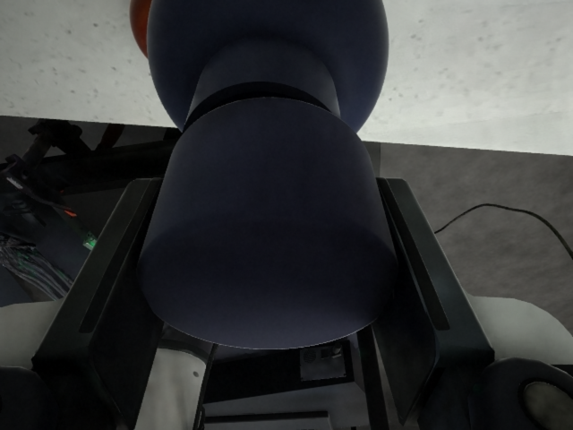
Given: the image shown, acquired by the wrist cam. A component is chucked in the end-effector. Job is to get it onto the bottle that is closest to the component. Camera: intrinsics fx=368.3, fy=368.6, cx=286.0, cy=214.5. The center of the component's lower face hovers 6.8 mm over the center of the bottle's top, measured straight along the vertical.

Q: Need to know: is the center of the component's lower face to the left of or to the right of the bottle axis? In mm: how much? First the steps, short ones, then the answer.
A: Leading end at (271, 185), bottle at (264, 158)
Gap along the axis ≈ 6.8 mm
Pushed straight on, it lands at (272, 164)
Its miss has a component of 8.3 px to the right
Scale that way ≈ 4.46 px/mm
Offset = 8.3 / 4.46 = 1.9 mm
Answer: Right, 1.9 mm

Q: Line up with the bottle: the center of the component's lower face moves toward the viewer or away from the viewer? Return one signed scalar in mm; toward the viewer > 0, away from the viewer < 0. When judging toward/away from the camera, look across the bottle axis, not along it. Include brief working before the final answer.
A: Leading end at (271, 185), bottle at (264, 158)
Gap along the axis ≈ 6.8 mm
Pushed straight on, it lands at (272, 164)
Its miss has a component of 5.6 px away from the viewer
Scale that way ≈ 3.49 px/mm
Offset = 5.6 / 3.49 = 1.6 mm
Answer: +1.6

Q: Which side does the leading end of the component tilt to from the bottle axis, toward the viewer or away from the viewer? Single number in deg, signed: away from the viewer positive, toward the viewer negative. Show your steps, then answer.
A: Leading end at (271, 185)
20 mm back along its center line: (270, 262)
If it were straight, that would be at (269, 261)
The difference has a component of 0.4 px away from the viewer
At about 3.31 px/mm, that's 0.4 / 3.31 = 0.1 mm
Its back end leans asin(0.1 / 20) = 0° that way
Answer: 0
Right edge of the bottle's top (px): (345, 162)
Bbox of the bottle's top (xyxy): [180, 81, 346, 213]
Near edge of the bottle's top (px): (266, 80)
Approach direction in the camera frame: [-0.01, -0.73, 0.68]
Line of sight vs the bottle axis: 39°
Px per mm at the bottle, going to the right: 4.5
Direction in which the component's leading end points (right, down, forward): [-0.02, -0.74, 0.67]
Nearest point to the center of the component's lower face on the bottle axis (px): (263, 178)
